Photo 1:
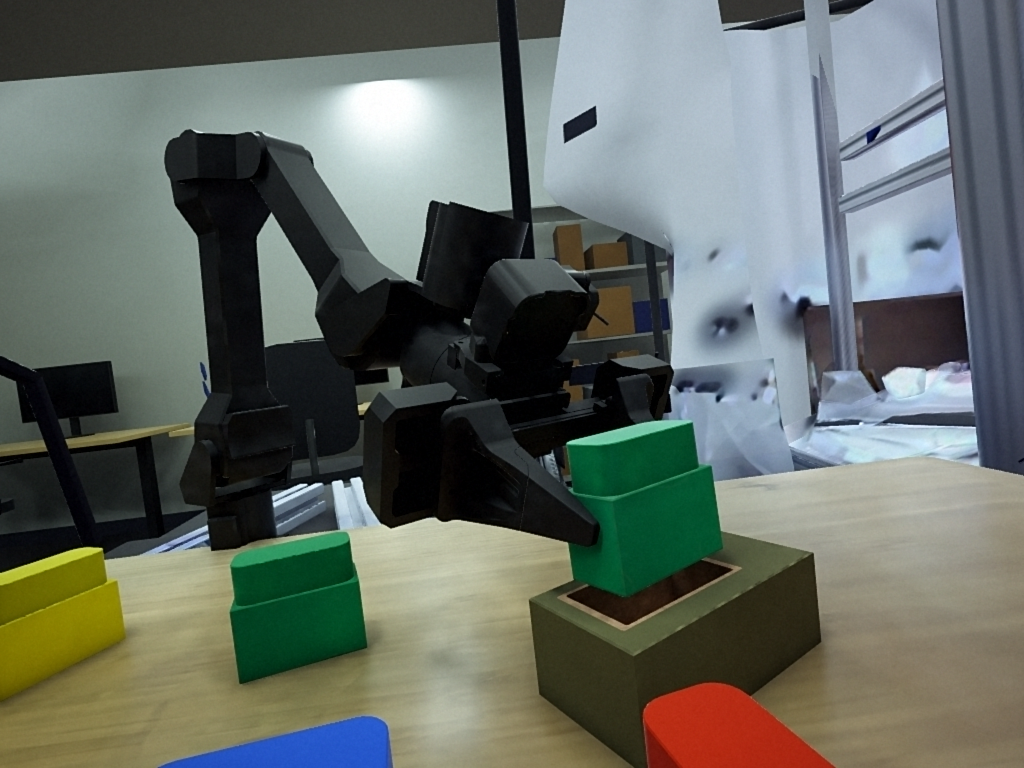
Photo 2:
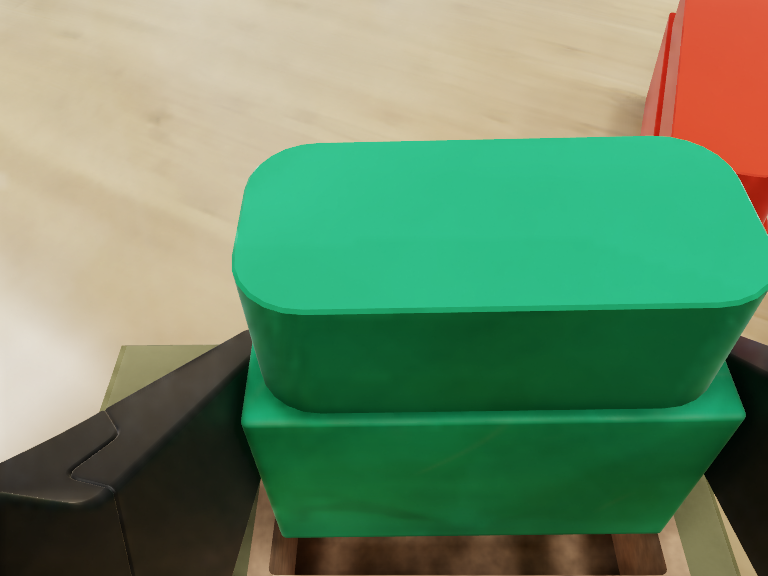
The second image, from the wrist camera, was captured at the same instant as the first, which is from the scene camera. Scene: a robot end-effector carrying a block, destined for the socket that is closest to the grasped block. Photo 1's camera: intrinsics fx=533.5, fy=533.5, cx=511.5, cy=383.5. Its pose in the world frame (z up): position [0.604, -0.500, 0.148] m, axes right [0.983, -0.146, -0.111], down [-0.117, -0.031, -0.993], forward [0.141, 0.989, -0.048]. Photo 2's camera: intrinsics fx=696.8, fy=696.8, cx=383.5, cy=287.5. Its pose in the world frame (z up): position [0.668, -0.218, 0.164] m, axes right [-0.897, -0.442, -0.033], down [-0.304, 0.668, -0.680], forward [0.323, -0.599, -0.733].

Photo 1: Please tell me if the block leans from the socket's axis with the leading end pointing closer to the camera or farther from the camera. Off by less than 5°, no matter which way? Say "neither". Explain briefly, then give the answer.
If it were straight, the block would be seen about 68° from end-on
It's seen about 69° from end-on
Its back end leans 69 - 68 = 1° farther from the camera, so its leading end points closer to the camera
=> neither

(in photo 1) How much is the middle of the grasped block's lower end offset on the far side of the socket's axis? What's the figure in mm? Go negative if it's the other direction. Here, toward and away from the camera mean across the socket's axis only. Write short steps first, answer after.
Photo 1: leading end at (649, 563), socket at (651, 582)
Photo 2: leading end at (463, 449), socket at (459, 477)
Let g be the gap along the axis, d the offset away from photo 1's camera, and s the offset to the right in photo 1
s ≈ 0.3 mm
In photo 1 it looks 7.9 mm out along the axis: 0.91 g + 0.41 d = 7.9
In photo 2 it looks 4.9 mm out along the axis: 0.47 g - 0.7 d + 0.54 s = 4.9
Solving: g = 9.0 mm, d = -0.7 mm
=> -0.7

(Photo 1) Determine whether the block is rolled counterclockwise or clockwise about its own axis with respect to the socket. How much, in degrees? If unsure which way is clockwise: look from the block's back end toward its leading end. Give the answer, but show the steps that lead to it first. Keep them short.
Across its leading end, its midline runs from (623, 556) to (679, 571)
Matched to the socket, that would run from (623, 556) to (678, 571)
So it's rolled about 1° counterclockwise
=> counterclockwise, 1°

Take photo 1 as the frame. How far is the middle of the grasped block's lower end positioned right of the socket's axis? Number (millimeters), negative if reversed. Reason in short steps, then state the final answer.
Leading end at (649, 563), socket at (651, 582)
Gap along the axis ≈ 9.0 mm
Pushed straight in, it lands at (651, 583)
Its miss has a component of 0.7 px right
Scale that way ≈ 2.34 px/mm
Offset = 0.7 / 2.34 = 0.3 mm
=> +0.3
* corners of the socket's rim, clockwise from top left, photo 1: (565, 596), (669, 550), (734, 569), (626, 625)
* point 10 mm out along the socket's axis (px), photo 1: (648, 560)
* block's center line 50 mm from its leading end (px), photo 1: (633, 450)
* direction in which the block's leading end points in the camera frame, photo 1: [0.14, 0.99, 0.01]
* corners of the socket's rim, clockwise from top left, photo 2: (289, 397), (621, 394), (668, 575), (267, 575)
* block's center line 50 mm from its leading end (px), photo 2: (489, 261)
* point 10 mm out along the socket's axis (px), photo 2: (462, 450)
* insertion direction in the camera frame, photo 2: [0.03, 0.68, 0.73]
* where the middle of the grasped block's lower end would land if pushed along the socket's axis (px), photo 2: (461, 473)

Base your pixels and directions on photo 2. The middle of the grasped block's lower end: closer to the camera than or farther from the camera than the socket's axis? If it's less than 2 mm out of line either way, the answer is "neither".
neither

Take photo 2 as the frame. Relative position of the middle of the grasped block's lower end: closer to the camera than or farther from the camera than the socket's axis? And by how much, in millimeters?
farther, 0.8 mm
